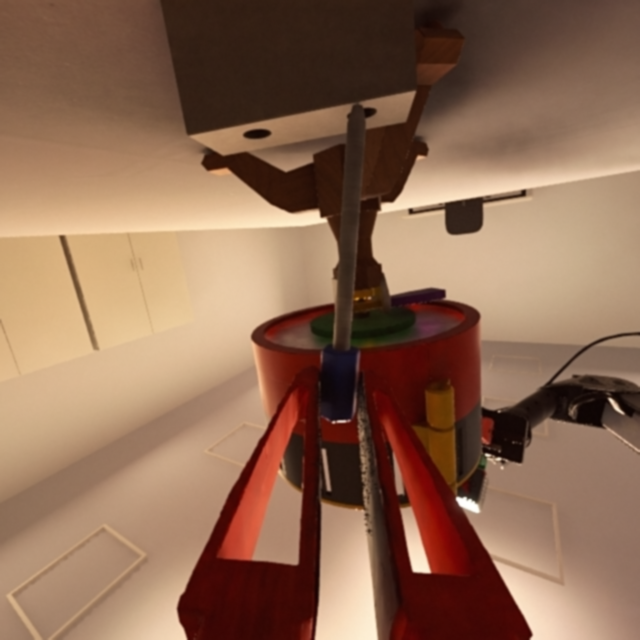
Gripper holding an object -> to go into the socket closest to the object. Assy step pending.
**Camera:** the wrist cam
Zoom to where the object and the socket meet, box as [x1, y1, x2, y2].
[240, 50, 440, 250]
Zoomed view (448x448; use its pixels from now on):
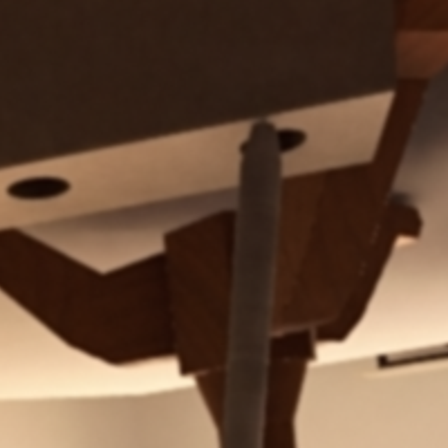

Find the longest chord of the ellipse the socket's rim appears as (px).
70 px

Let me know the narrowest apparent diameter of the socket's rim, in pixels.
25 px

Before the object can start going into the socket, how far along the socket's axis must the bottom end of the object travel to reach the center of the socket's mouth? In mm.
1.2 mm

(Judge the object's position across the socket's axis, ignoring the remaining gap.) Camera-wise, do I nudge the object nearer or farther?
farther

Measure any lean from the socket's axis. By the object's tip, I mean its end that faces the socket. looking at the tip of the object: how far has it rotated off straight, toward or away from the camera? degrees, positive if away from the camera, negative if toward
+3°

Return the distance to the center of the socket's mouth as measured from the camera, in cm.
11.0 cm

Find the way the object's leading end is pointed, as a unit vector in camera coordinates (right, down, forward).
[0.05, -0.98, -0.21]

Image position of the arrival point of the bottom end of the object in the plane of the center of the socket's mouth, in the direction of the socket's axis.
(262, 115)

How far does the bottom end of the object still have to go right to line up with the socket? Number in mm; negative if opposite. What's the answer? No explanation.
+0.9

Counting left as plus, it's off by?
0.9 mm

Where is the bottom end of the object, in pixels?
(263, 127)

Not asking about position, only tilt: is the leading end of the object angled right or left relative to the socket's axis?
Right

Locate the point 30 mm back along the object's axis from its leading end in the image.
(245, 393)
